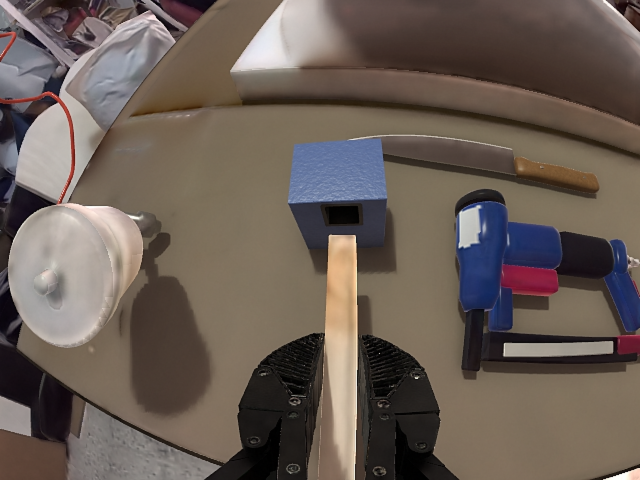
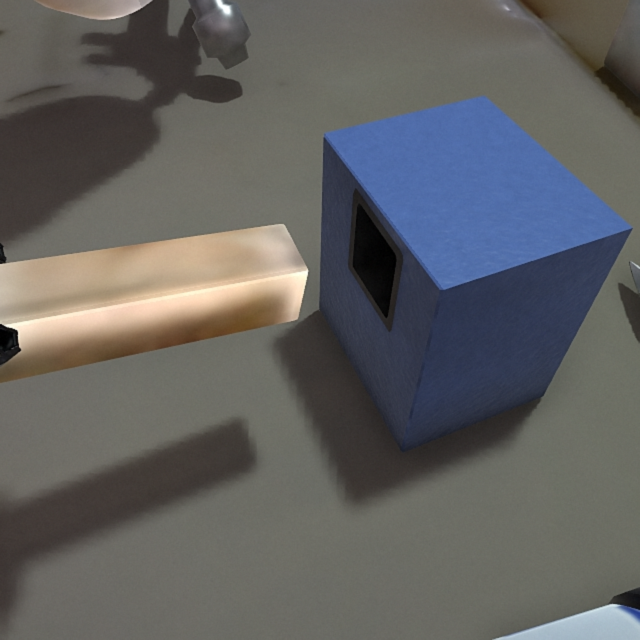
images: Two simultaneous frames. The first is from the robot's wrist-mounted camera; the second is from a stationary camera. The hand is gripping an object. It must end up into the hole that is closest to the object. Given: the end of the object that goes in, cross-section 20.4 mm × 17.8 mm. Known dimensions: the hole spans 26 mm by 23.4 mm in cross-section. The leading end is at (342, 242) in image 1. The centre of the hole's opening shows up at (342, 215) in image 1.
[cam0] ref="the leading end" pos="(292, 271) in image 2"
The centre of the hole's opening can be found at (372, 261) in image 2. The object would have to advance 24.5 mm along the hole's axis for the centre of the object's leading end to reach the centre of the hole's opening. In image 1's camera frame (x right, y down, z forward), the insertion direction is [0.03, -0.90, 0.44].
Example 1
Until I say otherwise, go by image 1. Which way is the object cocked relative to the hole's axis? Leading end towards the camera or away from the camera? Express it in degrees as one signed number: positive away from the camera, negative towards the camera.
8
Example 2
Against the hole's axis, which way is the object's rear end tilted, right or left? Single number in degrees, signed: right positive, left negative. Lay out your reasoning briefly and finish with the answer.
Leading end at (342, 242)
50 mm back along its center line: (341, 312)
If it were straight, that would be at (342, 316)
The difference has a component of 0.9 px left
At about 1.66 px/mm, that's 0.9 / 1.66 = 0.5 mm
Its rear end leans asin(0.5 / 50) = 1° that way, so its leading end points right
So: -1
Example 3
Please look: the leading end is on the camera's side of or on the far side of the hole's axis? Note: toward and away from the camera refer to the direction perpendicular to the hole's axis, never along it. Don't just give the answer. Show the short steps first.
Image 1: leading end at (342, 242), hole at (342, 215)
Image 2: leading end at (292, 271), hole at (372, 261)
Let g be the gap along the axis, d the offset away from image 1's camera, and s the offset to the right in image 1
s ≈ 0.1 mm
In image 1 it looks 18.1 mm out along the axis: 0.86 g + 0.51 d = 18.1
In image 2 it looks -3.5 mm across the axis (down is positive): 0.59 d + 0.8 s = -3.5
Solving: g = 24.6 mm, d = -6.1 mm
So: Camera's side
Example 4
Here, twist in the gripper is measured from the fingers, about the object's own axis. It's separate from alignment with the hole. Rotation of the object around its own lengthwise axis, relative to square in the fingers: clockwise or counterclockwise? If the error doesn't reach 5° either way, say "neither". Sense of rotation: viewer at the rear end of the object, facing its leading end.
neither
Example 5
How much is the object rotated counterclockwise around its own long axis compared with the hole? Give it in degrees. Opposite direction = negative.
-3
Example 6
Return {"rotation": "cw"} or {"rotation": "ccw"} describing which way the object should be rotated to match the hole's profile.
{"rotation": "ccw"}
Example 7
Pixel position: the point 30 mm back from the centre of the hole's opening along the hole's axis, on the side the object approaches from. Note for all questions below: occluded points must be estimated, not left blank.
(342, 253)
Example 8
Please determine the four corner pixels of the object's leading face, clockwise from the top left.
(328, 234), (355, 233), (355, 250), (330, 250)
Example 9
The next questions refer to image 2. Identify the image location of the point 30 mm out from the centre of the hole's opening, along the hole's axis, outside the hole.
(272, 291)
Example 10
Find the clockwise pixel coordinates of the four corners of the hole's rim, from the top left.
(357, 200), (397, 255), (387, 320), (352, 266)
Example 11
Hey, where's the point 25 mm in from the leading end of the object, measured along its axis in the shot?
(199, 289)
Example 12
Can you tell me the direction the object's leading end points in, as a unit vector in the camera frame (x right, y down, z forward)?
[0.90, -0.20, 0.38]
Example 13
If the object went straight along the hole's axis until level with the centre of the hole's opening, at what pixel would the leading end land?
(375, 247)
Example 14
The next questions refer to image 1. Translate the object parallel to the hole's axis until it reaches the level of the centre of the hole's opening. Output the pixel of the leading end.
(342, 211)
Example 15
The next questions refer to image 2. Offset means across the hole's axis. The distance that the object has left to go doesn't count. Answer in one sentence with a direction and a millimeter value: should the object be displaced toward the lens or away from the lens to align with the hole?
It should be displaced 4.9 mm away from the lens.
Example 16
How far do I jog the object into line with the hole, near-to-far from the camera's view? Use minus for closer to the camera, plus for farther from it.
+4.9 mm
